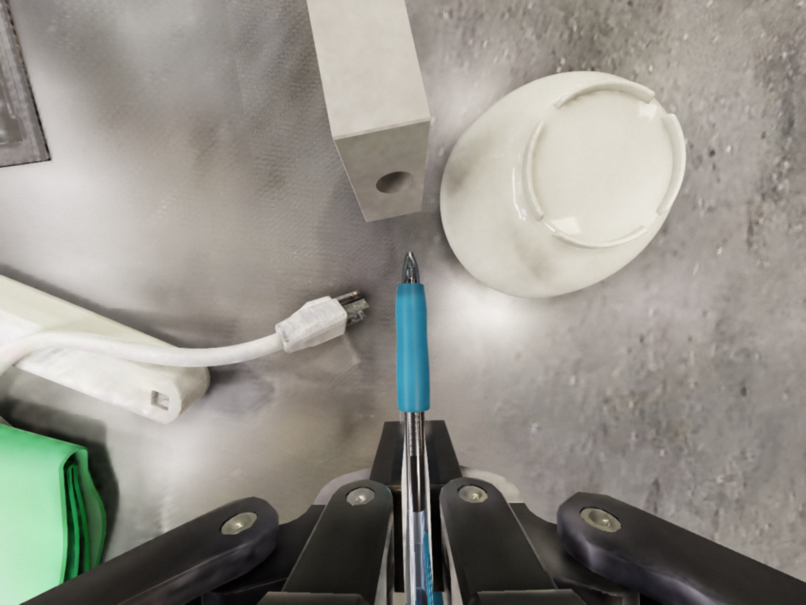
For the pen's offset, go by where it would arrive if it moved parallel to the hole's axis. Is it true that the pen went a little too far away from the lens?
No
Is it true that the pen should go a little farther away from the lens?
Yes
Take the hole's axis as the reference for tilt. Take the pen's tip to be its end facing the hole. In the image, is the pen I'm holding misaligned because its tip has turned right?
Yes
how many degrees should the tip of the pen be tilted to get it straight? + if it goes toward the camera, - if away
+4°
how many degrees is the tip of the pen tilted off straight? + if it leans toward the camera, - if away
-4°
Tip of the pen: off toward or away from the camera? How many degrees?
Away, 4°
